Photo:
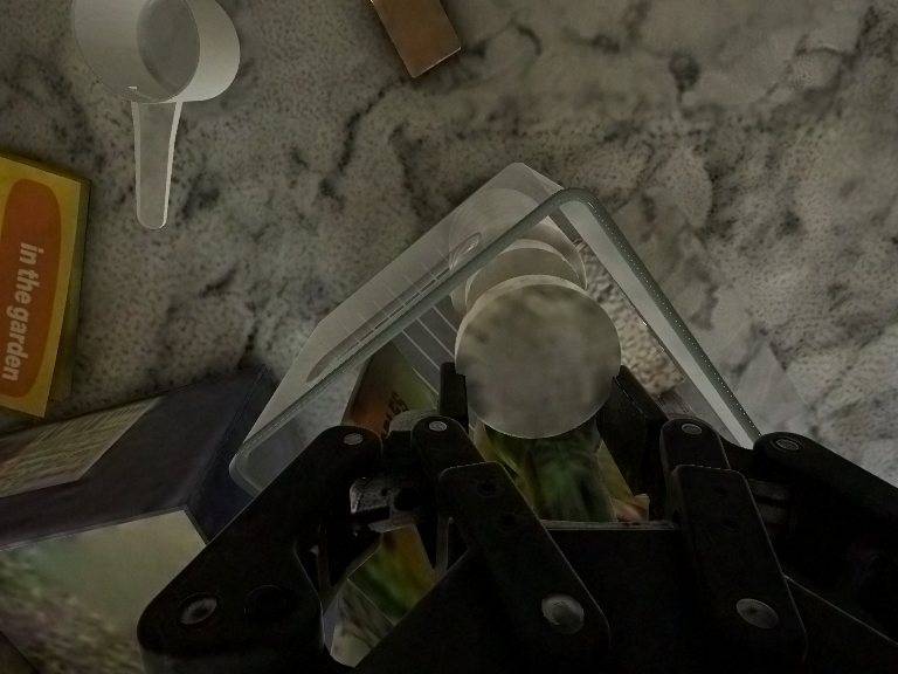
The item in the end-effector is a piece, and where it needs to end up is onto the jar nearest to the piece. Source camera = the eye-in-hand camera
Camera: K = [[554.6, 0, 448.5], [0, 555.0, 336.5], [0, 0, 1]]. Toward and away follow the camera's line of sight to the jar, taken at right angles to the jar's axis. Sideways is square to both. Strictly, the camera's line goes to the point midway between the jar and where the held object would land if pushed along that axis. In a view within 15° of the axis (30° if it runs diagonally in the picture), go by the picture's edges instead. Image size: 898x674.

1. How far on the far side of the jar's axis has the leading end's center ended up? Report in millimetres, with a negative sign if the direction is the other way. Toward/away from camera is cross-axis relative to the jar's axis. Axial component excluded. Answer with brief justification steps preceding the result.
Leading end at [531, 349], jar at [525, 305]
Gap along the axis ≈ 28.9 mm
Pushed straight on, it lands at [519, 314]
Its miss has a component of 7.1 px to the far side
Scale that way ≈ 2.65 px/mm
Offset = 7.1 / 2.65 = 2.7 mm
Answer: 2.7
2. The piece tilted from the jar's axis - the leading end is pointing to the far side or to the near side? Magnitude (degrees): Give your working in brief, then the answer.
Leading end at [531, 349]
10 mm back along its center line: [537, 360]
If it were straight, that would be at [536, 364]
The difference has a component of 3.0 px to the near side
At about 3.11 px/mm, that's 3.0 / 3.11 = 1.0 mm
Its rear end leans asin(1.0 / 10) = 6° that way, so its leading end points to the far side
Answer: Far side, 6°
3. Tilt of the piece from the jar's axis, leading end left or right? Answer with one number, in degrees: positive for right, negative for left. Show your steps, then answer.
Leading end at [531, 349]
10 mm back along its center line: [537, 360]
If it were straight, that would be at [536, 364]
The difference has a component of 1.4 px right
At about 3.53 px/mm, that's 1.4 / 3.53 = 0.4 mm
Its rear end leans asin(0.4 / 10) = 2° that way, so its leading end points left
Answer: -2
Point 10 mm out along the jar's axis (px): [529, 315]
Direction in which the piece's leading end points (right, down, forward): [-0.01, -0.30, 0.95]
